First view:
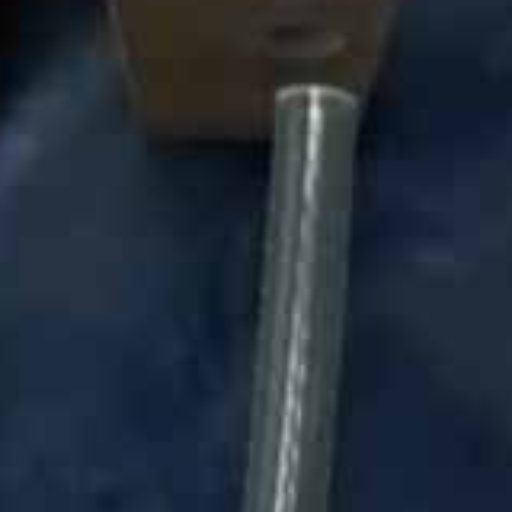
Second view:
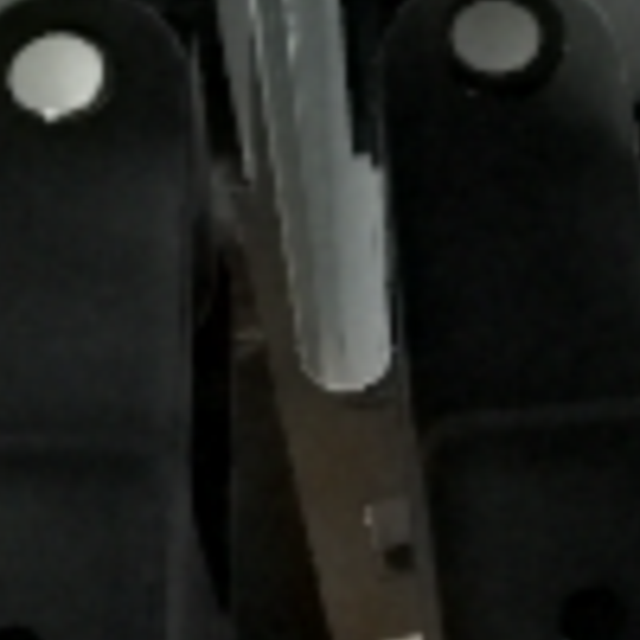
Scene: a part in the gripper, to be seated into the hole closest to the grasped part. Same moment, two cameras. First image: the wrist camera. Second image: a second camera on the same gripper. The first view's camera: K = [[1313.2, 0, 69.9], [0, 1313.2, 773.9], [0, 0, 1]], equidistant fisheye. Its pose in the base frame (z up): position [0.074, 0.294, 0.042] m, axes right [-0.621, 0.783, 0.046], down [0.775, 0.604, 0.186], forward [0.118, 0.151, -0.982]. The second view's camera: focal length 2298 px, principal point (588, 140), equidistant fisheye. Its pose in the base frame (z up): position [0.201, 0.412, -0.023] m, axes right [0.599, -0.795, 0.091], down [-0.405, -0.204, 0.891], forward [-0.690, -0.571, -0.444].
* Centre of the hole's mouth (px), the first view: (298, 42)
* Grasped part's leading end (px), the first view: (316, 99)
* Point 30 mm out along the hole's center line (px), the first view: (301, 265)
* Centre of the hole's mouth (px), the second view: (366, 353)
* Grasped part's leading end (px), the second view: (345, 347)
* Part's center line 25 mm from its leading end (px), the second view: (336, 251)
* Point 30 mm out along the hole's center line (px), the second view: (335, 243)
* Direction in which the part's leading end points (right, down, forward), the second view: [-0.06, 0.45, 0.89]
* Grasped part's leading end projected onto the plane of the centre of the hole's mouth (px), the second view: (354, 376)
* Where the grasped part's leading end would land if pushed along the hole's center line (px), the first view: (315, 36)

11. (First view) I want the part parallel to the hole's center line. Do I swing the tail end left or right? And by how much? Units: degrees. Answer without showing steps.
4.2 degrees right

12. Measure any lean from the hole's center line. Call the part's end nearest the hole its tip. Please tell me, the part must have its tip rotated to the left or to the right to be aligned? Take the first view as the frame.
To the left.

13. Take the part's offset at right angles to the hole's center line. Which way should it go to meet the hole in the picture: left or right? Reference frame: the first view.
Left

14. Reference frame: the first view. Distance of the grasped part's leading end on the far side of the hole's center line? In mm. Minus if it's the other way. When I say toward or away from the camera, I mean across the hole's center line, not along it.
-2.2

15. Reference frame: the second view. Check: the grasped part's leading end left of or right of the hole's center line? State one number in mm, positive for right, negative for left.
-2.0
